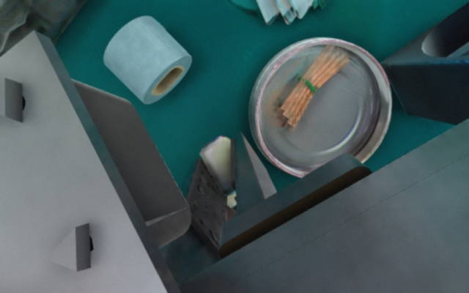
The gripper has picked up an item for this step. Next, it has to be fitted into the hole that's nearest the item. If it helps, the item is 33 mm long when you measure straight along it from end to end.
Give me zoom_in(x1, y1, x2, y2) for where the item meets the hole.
zoom_in(60, 30, 240, 210)
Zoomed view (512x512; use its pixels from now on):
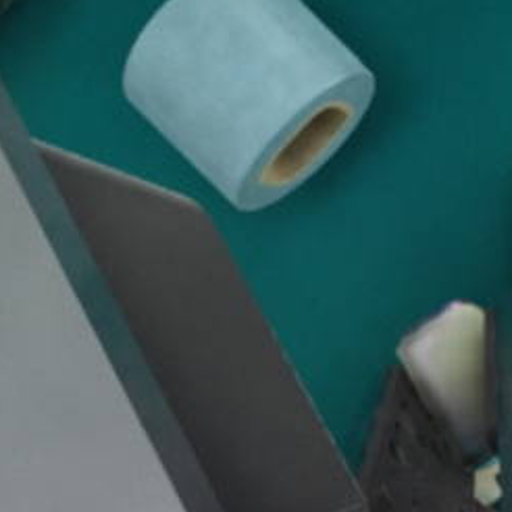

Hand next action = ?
Tilt the item's tail end 14° right and 14° to the far side, pivoting on its leading end. Shift the item 6 mm right and 2 mm to the far side. Then push it straight in.
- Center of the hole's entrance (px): x=308, y=144
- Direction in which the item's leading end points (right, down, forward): [-0.50, -0.84, 0.22]
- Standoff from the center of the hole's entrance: 37 mm
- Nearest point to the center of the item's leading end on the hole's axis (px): x=460, y=297
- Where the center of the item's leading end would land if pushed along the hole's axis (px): x=280, y=166
